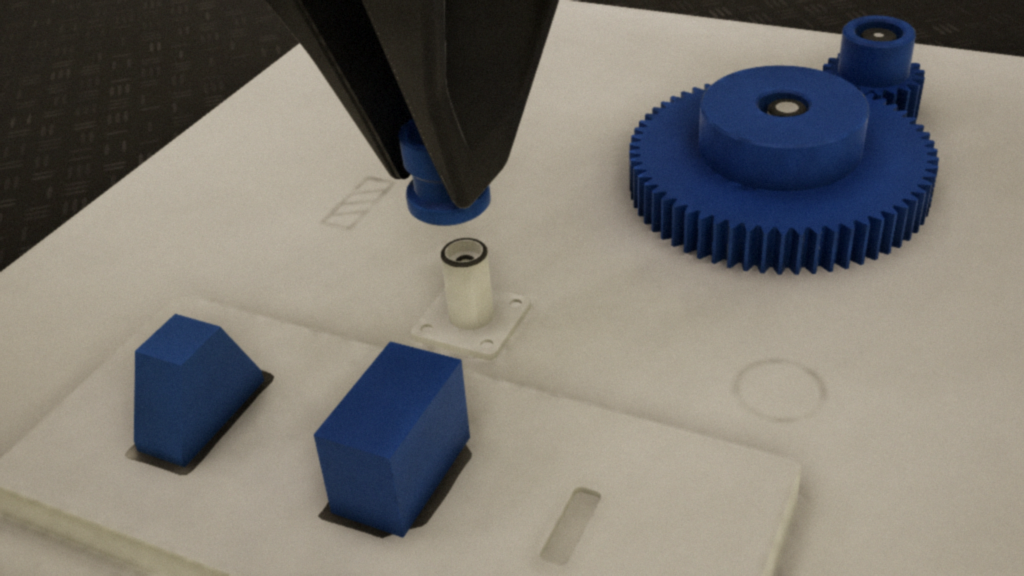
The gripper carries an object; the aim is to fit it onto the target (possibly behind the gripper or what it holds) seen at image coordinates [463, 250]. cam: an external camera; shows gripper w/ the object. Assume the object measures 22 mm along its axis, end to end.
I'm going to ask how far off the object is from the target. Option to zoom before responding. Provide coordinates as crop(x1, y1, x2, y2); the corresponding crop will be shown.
crop(390, 180, 520, 310)
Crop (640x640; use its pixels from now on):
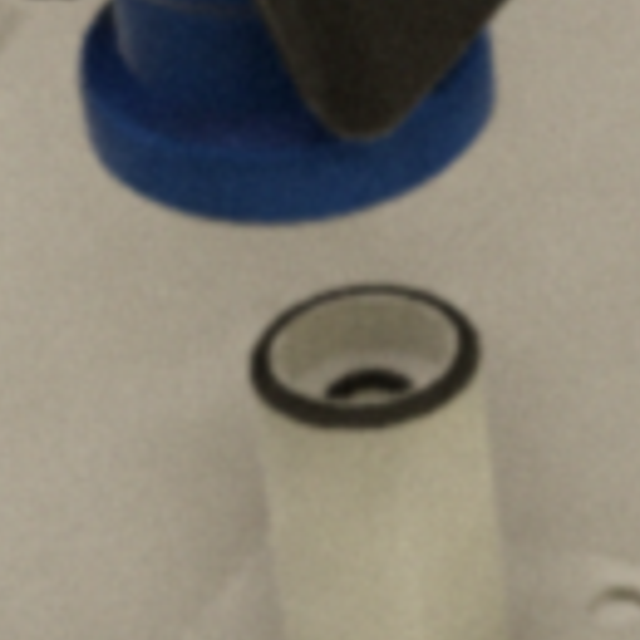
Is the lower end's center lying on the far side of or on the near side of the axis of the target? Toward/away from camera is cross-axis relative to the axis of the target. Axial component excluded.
Far side
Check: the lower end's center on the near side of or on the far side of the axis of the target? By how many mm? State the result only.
Far side, 2.6 mm
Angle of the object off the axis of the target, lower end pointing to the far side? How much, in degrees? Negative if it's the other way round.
0.5
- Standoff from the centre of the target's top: 8.6 mm
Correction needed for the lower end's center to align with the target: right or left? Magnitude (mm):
Right, 1.5 mm
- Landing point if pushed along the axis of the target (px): [316, 311]
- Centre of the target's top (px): [363, 348]
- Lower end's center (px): [291, 114]
